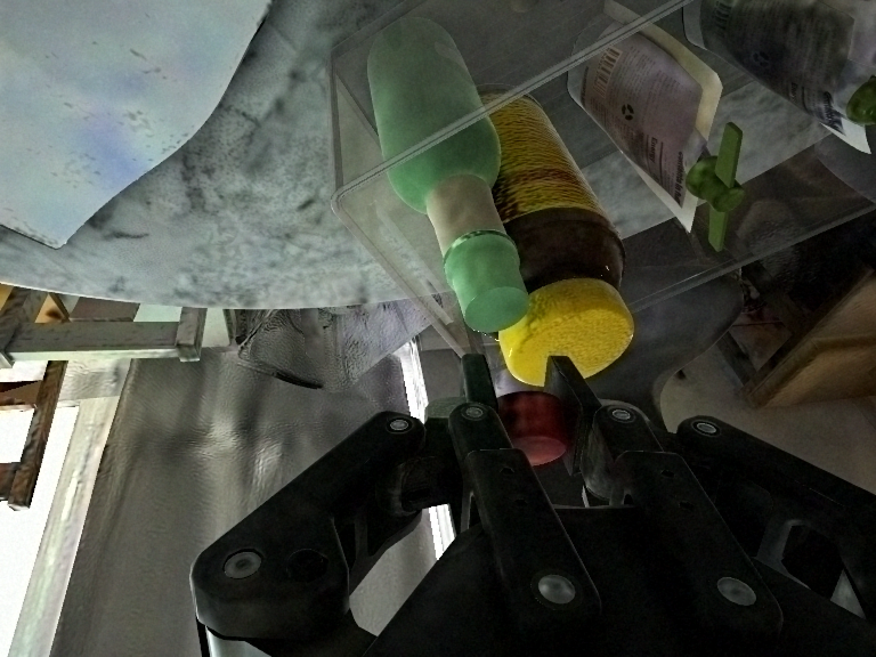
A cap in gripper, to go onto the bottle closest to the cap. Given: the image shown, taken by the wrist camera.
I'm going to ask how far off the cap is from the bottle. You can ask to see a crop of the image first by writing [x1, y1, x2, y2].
[360, 200, 650, 490]
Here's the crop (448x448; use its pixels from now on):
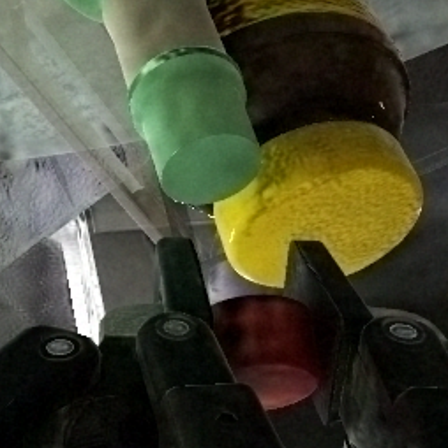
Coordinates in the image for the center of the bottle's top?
(211, 171)
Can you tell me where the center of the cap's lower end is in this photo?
(249, 324)
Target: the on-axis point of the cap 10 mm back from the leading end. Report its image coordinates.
(256, 372)
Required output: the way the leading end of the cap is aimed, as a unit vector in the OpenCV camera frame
[-0.03, -0.80, 0.60]
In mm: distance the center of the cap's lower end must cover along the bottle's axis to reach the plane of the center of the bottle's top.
29.9 mm
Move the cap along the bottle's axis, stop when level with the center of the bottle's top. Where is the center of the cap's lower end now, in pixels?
(210, 207)
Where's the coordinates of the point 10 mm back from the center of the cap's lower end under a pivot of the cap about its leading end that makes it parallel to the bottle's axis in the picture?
(264, 369)
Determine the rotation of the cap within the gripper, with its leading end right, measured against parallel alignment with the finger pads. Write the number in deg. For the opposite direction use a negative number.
-1
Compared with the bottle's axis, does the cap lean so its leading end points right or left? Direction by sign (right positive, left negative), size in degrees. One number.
9
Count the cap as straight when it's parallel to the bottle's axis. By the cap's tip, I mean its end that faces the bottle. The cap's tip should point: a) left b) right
a
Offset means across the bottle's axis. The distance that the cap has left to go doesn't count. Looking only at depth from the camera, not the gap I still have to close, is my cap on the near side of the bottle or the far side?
It's on the far side.
